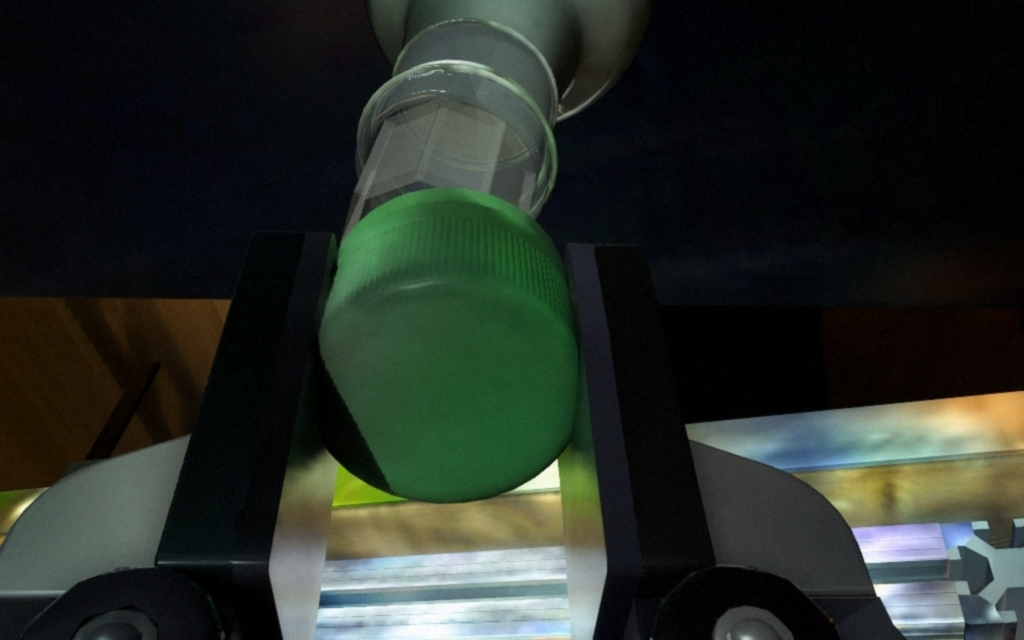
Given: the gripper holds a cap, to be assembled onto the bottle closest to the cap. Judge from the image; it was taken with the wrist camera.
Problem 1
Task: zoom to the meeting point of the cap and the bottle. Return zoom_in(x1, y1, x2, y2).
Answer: zoom_in(220, 70, 660, 510)
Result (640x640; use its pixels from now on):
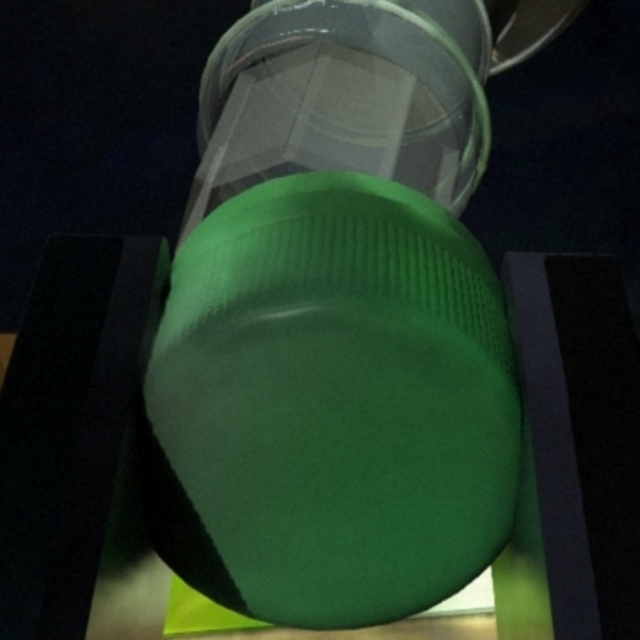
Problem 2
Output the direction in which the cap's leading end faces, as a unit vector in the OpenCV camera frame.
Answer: [-0.05, -0.52, 0.85]
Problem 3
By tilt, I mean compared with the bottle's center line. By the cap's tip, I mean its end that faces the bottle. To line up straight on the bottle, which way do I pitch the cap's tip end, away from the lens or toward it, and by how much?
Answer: Toward the lens, 14°
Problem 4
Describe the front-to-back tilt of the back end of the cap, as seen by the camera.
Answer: Leaning toward the camera
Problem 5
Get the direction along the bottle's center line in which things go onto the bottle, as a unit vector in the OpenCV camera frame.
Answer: [0.12, -0.68, 0.72]
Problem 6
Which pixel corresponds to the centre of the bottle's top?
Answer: (304,257)
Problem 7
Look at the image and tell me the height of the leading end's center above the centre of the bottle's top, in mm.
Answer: 8
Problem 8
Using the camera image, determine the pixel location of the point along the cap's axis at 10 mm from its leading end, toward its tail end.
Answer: (331,406)
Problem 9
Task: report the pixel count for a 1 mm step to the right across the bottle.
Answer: 13.0
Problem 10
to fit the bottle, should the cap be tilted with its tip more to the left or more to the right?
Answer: right
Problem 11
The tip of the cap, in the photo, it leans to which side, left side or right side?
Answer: left
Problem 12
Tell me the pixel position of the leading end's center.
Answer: (333,330)
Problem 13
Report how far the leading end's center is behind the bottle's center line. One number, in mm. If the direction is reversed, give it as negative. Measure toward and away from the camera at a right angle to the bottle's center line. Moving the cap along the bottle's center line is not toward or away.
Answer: -1
